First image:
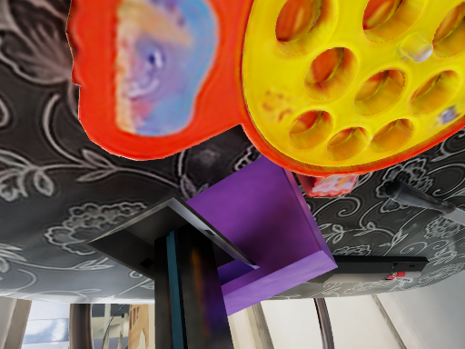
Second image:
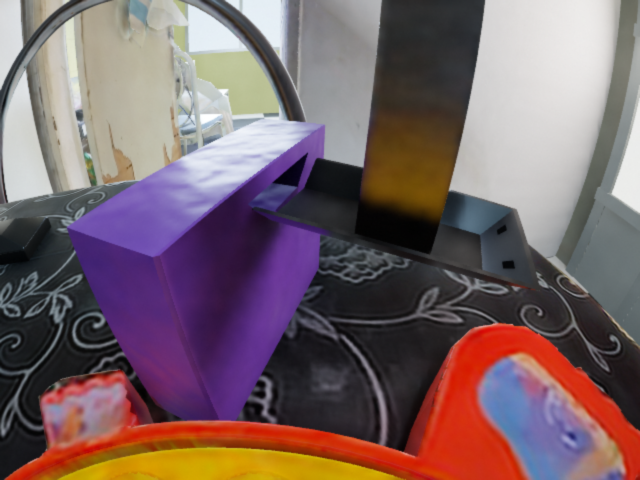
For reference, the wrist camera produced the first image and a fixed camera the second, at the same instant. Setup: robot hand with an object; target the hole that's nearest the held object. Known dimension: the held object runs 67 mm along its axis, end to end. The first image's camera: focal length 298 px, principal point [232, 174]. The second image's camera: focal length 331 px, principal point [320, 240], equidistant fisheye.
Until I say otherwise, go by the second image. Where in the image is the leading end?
[289, 191]
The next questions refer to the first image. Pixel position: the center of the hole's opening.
[222, 275]
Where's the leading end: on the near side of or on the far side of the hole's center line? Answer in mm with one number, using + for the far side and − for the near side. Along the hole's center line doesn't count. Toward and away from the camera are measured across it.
1.5
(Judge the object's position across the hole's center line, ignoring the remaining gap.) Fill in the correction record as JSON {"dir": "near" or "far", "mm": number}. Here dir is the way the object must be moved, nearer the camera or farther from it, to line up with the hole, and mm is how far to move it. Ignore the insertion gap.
{"dir": "near", "mm": 1.5}
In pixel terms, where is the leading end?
[218, 273]
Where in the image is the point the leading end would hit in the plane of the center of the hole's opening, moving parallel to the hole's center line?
[220, 273]
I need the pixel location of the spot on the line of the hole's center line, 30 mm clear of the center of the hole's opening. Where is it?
[185, 258]
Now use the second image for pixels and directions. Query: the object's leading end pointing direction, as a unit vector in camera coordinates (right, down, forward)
[-0.93, -0.27, 0.27]
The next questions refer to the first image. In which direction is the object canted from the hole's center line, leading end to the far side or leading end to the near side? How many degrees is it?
far side, 1.2°
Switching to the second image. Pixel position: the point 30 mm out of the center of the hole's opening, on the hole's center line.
[389, 205]
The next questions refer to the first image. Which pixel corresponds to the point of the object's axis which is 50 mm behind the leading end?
[155, 230]
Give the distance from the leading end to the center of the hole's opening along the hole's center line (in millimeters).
1.6 mm
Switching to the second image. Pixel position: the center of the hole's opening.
[283, 187]
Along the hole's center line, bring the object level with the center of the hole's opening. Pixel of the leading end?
[284, 190]
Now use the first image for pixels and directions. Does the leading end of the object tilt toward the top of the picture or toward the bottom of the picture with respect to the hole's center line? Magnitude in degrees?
down, 4.5°
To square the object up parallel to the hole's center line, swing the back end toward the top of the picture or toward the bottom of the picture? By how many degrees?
down, 4.5°
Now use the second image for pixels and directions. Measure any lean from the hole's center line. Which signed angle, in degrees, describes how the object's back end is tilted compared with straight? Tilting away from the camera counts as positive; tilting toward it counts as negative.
-2.5°
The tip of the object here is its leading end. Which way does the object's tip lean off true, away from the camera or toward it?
Away
